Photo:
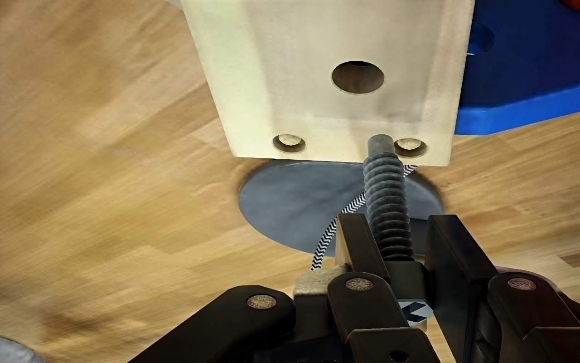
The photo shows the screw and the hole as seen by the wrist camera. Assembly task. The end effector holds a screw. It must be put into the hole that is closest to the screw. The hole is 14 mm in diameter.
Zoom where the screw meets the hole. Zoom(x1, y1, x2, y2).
zoom(250, 20, 540, 310)
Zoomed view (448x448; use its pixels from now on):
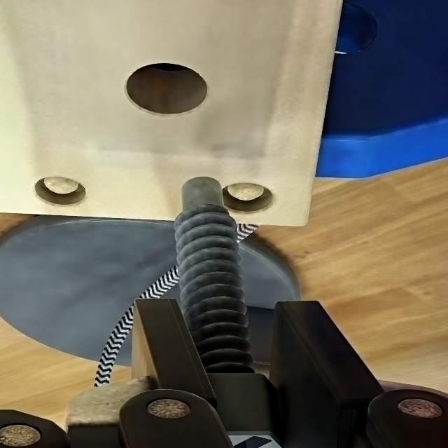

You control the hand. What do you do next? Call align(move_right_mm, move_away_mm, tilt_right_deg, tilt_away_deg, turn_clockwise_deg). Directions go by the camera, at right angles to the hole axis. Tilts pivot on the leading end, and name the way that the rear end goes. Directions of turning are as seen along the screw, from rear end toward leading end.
align(-7.5, -16.8, -8, 2, 0)

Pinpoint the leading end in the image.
(200, 186)

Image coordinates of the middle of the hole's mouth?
(166, 90)

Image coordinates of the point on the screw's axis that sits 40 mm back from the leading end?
(222, 387)

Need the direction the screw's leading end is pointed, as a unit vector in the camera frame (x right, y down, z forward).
[-0.02, -0.85, 0.53]

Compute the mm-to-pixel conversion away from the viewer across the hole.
3.6

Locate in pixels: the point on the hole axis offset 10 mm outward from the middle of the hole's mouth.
(162, 137)

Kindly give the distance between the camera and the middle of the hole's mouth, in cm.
18.9 cm

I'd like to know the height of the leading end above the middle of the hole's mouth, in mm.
8.2 mm

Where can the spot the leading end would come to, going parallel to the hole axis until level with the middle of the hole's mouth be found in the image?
(203, 150)

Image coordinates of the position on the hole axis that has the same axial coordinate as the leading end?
(162, 128)

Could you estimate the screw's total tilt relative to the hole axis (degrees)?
8.4°

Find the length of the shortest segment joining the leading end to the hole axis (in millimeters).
18.4 mm
